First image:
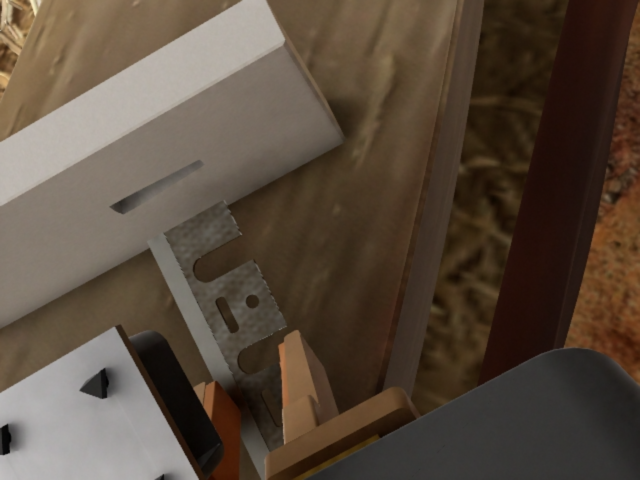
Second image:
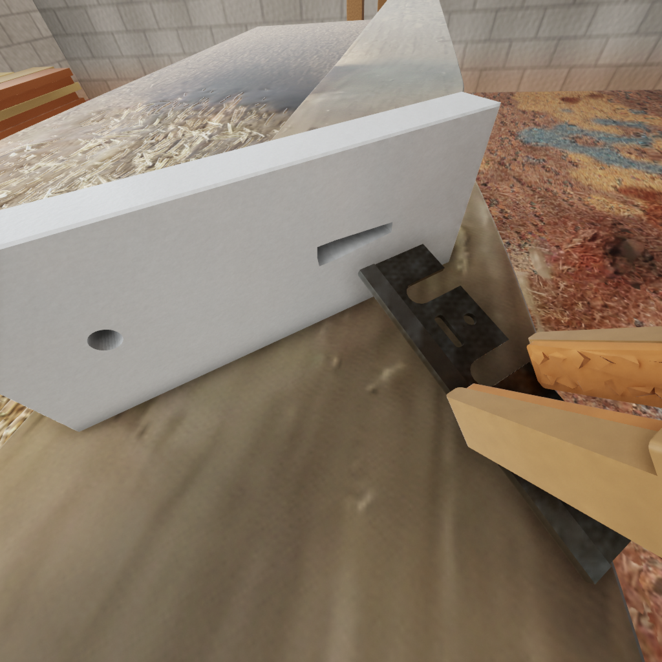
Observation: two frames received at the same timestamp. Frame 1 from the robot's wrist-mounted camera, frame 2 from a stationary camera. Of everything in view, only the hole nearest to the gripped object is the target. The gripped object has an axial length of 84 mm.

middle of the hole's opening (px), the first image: (158, 187)
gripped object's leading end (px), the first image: (185, 221)
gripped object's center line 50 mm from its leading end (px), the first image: (266, 385)
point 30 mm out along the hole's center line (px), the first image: (193, 278)
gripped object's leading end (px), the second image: (391, 258)
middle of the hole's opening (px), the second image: (356, 242)
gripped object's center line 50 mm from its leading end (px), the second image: (506, 399)
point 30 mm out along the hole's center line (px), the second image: (414, 295)
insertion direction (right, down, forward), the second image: [-0.49, -0.67, 0.56]
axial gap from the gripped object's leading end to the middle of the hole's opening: 13.9 mm
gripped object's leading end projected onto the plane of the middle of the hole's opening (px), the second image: (366, 237)
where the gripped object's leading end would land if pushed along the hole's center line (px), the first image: (169, 179)
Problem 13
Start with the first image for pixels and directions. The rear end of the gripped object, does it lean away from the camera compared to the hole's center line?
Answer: yes
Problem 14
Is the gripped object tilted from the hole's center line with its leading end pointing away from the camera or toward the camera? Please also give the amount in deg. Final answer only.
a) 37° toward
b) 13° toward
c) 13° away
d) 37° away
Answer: b
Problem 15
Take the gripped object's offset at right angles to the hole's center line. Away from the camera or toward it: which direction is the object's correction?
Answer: Away from the camera.
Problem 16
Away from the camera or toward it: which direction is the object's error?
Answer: Toward the camera.
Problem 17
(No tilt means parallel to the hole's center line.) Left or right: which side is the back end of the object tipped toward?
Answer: Right
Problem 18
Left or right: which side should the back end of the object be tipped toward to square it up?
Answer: Left
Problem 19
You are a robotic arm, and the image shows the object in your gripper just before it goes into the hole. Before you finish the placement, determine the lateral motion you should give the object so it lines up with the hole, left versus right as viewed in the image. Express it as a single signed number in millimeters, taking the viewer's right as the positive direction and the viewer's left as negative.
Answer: -3.6 mm
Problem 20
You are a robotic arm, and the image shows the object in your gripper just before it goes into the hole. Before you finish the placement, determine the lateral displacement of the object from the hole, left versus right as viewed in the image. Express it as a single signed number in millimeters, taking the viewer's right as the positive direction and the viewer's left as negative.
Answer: +3.6 mm
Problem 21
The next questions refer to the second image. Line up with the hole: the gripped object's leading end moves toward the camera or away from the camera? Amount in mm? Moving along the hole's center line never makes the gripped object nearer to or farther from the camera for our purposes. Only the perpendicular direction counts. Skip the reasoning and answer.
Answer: toward, 2.2 mm
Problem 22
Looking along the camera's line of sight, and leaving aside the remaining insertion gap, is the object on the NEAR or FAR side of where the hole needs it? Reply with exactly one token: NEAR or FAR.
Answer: FAR
